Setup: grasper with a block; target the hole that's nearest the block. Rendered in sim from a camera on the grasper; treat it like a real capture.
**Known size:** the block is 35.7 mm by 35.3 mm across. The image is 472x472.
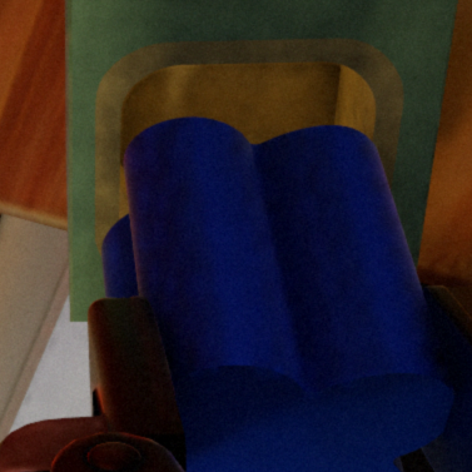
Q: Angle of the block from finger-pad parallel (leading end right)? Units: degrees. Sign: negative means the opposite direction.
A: 0
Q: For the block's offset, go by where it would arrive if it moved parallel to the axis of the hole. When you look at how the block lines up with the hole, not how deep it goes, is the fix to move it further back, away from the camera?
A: Yes
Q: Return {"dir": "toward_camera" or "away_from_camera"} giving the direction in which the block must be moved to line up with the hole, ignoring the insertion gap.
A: {"dir": "away_from_camera"}
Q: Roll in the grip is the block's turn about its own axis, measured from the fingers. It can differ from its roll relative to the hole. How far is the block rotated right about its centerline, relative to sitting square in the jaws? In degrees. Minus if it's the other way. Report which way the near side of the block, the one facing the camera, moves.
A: 9
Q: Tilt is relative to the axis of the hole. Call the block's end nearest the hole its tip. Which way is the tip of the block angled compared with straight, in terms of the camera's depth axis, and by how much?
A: Toward the camera, 13°
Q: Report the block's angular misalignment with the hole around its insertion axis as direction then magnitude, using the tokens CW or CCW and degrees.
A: CW 8
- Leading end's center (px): (235, 209)
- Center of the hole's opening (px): (243, 171)
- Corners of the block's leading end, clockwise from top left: (134, 110), (395, 127), (323, 295), (92, 282)
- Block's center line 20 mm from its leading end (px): (258, 324)
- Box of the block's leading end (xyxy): [92, 110, 395, 295]
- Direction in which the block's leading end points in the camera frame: [0.00, -0.67, 0.74]
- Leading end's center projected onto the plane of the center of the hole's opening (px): (225, 161)
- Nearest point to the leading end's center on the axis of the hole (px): (255, 220)
